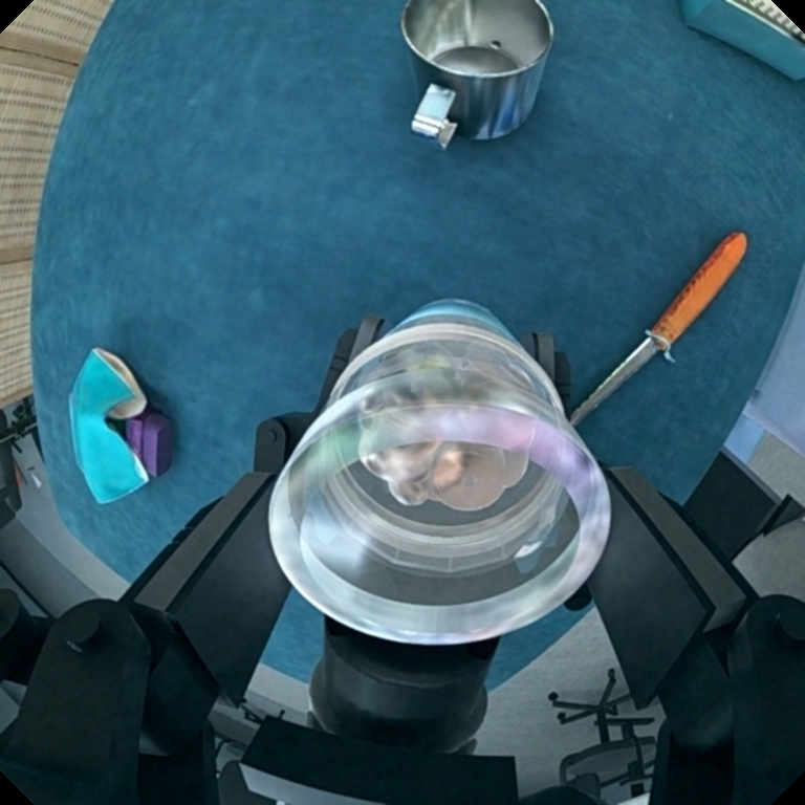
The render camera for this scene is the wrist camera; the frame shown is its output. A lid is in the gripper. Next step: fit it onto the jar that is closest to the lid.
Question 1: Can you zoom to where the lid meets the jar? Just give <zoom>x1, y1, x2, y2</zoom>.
<zoom>170, 260, 640, 730</zoom>
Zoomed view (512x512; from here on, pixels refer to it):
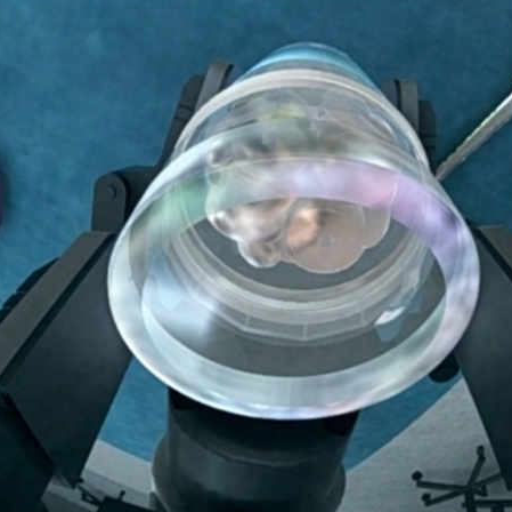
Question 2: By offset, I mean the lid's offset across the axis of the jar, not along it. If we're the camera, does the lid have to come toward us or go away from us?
toward us
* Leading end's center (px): (294, 280)
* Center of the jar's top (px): (297, 242)
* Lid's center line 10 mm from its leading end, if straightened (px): (289, 322)
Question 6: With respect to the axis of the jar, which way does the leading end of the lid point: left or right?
Left
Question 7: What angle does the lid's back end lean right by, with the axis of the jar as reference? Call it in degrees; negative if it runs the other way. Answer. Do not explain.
6
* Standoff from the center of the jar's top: 6.6 mm
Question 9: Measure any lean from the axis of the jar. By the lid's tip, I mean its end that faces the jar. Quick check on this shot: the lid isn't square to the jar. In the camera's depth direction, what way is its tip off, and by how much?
Toward the camera, 4°
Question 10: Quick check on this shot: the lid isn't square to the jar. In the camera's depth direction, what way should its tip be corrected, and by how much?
Away from the camera, 4°
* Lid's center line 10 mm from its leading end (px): (295, 325)
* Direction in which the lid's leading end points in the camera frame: [0.06, -0.41, 0.91]
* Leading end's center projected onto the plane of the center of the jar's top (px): (296, 258)
